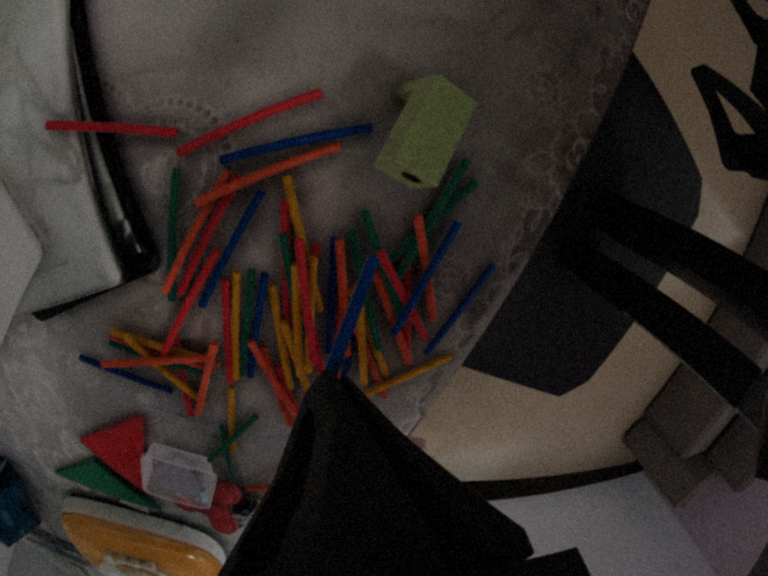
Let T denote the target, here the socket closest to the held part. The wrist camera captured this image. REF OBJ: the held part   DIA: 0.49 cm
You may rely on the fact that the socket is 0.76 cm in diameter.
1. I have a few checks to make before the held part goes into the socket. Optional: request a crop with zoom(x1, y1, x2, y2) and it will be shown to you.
zoom(240, 110, 470, 340)
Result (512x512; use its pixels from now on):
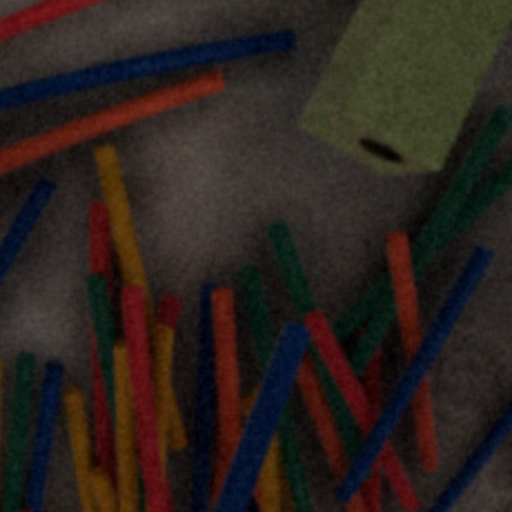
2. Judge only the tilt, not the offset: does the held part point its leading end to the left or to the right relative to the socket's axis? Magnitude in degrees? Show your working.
Leading end at (298, 327)
30 mm back along its center line: (236, 492)
If it were straight, that would be at (225, 485)
The difference has a component of 12.0 px to the right
At about 6.02 px/mm, that's 12.0 / 6.02 = 2.0 mm
Its rear end leans asin(2.0 / 30) = 4° that way, so its leading end points to the left
So: left, 4°
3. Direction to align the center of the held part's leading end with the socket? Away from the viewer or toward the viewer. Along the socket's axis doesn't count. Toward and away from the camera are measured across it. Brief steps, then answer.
Leading end at (298, 327), socket at (380, 150)
Gap along the axis ≈ 31.5 mm
Pushed straight in, it lands at (376, 164)
Its miss has a component of 14.1 px away from the viewer
Scale that way ≈ 1.49 px/mm
Offset = 14.1 / 1.49 = 9.5 mm
So: toward
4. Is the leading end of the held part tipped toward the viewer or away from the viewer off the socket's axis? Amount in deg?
away, 22°
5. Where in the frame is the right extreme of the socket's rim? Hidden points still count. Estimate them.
(401, 161)
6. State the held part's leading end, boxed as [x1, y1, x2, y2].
[285, 320, 312, 334]
